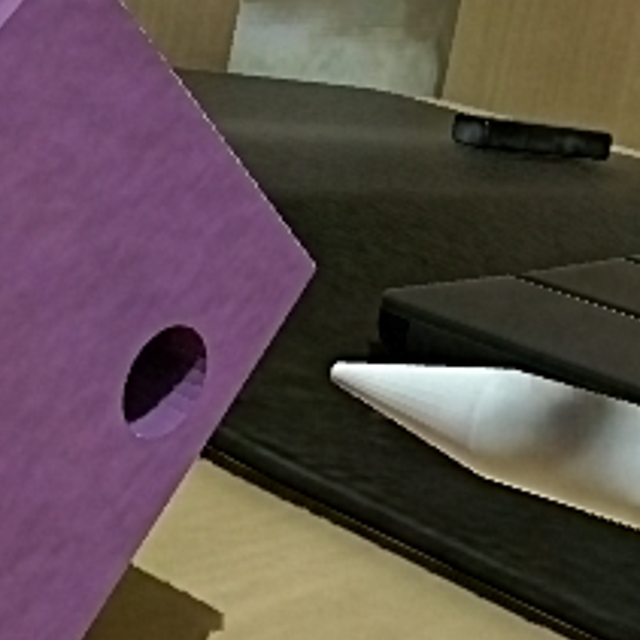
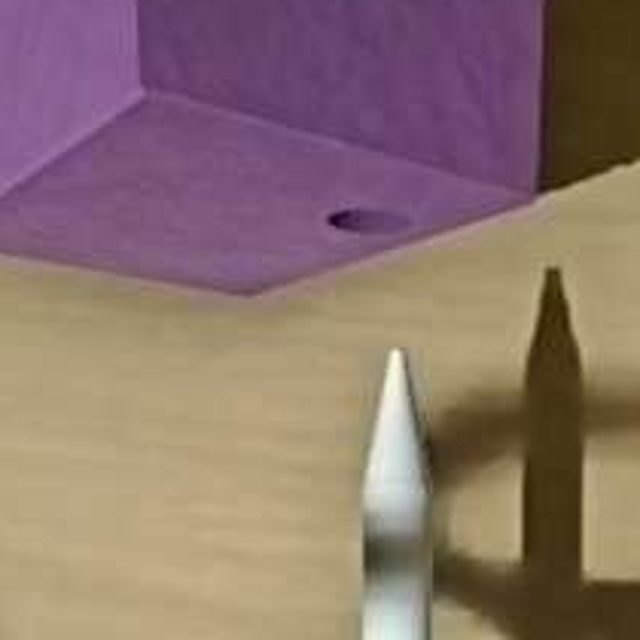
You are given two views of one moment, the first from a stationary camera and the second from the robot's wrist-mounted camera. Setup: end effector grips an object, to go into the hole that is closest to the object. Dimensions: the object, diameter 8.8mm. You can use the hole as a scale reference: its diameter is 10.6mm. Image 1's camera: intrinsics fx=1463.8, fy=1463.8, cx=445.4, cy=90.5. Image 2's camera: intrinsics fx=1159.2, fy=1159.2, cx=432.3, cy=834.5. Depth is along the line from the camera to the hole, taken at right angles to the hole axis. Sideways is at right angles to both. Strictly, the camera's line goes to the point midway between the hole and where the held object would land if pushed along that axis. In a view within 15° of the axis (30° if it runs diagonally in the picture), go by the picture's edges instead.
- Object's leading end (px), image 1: (334, 371)
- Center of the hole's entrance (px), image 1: (166, 381)
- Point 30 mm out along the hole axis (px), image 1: (432, 497)
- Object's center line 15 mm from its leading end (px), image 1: (478, 416)
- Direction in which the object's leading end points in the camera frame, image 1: [-0.83, -0.14, 0.54]
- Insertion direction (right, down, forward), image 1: [-0.82, -0.20, 0.54]
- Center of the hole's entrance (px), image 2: (370, 222)
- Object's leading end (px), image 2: (398, 347)
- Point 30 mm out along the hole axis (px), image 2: (368, 471)
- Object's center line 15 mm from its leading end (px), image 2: (397, 473)
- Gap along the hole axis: 16 mm
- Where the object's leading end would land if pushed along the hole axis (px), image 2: (399, 209)
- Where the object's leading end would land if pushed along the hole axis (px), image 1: (204, 320)
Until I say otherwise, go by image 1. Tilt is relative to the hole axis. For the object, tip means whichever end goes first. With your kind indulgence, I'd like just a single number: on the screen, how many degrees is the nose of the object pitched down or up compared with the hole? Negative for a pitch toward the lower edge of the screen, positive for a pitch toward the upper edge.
-3.4°
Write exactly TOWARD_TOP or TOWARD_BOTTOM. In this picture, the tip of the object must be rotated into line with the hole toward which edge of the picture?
TOWARD_TOP
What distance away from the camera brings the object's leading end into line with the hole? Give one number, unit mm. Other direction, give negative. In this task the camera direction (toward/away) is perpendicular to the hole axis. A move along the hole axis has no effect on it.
-1
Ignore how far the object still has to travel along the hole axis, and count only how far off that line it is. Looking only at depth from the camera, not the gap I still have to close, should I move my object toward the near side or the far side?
Toward the near side.
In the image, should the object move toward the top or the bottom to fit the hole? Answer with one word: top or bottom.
bottom
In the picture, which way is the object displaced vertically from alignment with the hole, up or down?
Up
